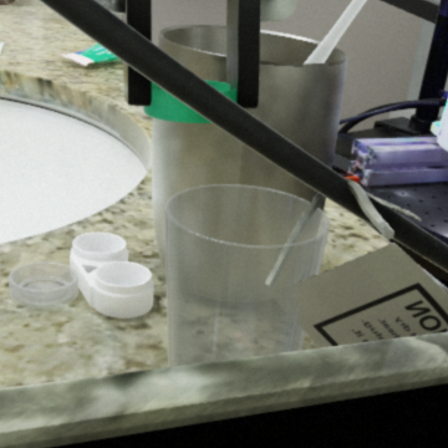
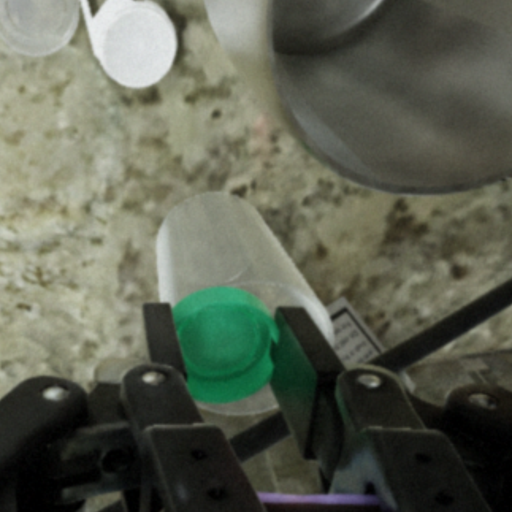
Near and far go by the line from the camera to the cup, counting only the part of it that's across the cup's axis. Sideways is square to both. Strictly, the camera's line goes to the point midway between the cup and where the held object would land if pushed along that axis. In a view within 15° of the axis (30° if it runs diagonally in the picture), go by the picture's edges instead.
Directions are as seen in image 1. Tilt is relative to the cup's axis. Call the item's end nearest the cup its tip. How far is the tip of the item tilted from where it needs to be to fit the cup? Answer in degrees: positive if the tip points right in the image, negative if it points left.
+3°

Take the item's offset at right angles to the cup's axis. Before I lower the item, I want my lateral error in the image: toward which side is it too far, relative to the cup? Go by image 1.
The left.

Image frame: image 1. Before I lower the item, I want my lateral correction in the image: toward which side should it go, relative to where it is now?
The right.

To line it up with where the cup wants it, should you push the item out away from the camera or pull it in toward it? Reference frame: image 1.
Pull in

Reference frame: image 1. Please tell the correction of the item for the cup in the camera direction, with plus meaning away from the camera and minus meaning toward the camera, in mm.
-20 mm

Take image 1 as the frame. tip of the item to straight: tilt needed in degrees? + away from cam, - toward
+5°

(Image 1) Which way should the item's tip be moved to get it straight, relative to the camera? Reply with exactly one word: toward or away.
away
